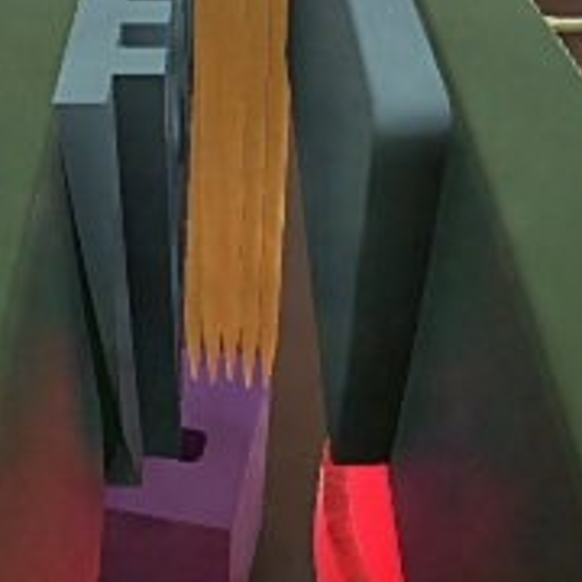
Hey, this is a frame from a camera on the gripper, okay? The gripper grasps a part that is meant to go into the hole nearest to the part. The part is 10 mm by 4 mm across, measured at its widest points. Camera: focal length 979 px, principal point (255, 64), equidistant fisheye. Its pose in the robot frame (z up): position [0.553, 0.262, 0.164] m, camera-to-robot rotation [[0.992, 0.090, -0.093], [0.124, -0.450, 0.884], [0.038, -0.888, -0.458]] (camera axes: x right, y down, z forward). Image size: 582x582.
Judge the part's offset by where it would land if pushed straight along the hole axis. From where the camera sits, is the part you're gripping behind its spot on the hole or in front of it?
Behind
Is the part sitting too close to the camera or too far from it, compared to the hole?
Too far
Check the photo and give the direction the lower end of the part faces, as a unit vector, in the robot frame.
[0.00, 0.07, -1.00]
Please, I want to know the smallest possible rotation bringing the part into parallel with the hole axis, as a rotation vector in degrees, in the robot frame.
[-4, 0, 0]
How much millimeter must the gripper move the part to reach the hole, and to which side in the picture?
8.6 mm to the left
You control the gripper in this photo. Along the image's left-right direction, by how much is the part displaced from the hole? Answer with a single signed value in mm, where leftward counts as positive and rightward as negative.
-8.6 mm
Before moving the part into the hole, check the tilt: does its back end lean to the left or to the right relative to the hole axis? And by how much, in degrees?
Left, 1.0 deg
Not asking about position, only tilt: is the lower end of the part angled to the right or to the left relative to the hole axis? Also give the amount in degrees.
Right, 1.0 deg
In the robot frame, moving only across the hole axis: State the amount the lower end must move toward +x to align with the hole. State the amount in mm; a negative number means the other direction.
-8.3
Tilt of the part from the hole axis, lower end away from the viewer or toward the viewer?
Away
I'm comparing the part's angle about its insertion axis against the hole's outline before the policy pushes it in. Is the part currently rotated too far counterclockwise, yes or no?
Yes.
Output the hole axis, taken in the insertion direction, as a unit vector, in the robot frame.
[0.00, 0.00, -1.00]
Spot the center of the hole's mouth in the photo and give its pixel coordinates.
(158, 439)
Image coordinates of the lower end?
(231, 380)
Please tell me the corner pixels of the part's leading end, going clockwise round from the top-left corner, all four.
(195, 368), (269, 374), (268, 391), (192, 386)
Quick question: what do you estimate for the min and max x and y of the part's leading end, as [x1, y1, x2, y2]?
[192, 368, 269, 391]
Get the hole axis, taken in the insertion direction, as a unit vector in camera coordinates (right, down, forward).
[-0.04, 0.89, 0.46]
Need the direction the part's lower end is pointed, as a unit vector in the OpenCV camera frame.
[-0.02, 0.86, 0.52]
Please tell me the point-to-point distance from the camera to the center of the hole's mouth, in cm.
12.1 cm
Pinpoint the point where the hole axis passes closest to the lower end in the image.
(155, 385)
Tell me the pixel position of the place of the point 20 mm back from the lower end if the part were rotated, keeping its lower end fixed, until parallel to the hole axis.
(235, 244)
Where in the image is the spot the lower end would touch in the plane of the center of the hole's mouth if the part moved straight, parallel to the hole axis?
(229, 434)
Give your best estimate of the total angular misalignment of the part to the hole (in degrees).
4.0 deg
